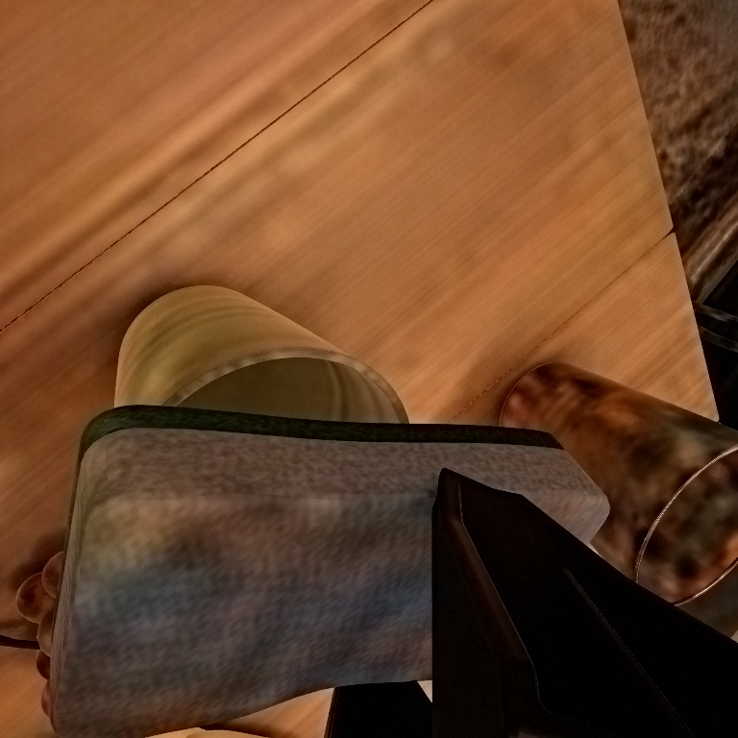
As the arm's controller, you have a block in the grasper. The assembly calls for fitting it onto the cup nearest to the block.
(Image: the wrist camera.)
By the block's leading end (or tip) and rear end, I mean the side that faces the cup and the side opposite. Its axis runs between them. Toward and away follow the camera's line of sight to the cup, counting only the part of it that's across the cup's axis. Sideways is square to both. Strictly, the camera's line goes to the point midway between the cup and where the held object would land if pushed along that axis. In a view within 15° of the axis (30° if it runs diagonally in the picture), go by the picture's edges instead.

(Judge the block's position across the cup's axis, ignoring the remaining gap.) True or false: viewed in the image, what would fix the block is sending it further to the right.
False
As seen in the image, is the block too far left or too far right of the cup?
Too far right
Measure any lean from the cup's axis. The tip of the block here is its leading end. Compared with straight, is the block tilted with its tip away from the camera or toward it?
It's tilted with its tip toward the camera.
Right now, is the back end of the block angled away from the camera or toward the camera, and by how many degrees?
Away from the camera, 6 degrees
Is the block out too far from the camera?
Yes
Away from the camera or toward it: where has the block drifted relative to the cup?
Away from it
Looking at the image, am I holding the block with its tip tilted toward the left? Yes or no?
No
